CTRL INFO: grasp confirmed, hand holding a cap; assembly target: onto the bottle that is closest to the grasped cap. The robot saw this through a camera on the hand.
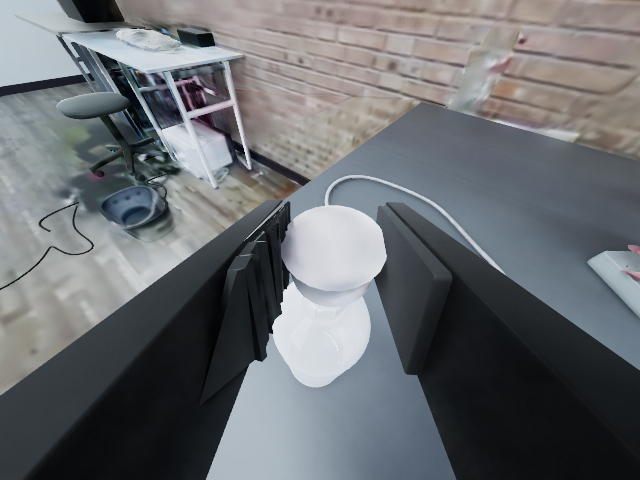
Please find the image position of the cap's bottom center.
(331, 267)
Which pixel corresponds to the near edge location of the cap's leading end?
(325, 306)
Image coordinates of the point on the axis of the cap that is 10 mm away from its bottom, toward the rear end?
(332, 252)
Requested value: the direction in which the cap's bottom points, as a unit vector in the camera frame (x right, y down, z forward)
[0.02, 0.62, 0.79]
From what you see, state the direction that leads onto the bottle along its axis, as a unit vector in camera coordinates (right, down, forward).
[-0.04, 0.62, 0.78]
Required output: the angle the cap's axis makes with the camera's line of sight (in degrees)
30.5 deg
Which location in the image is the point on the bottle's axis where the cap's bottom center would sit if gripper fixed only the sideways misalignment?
(331, 255)
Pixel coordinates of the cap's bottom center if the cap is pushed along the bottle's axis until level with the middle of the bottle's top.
(326, 297)
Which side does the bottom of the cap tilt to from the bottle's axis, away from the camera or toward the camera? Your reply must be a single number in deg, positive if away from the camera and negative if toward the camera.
0.9
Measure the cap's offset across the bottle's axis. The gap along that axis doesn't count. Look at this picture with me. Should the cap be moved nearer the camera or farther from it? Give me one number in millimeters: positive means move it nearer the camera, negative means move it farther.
-5 mm
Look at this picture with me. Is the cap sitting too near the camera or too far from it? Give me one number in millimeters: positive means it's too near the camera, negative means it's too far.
+5 mm
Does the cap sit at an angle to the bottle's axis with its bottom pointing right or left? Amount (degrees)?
Right, 3.3 deg
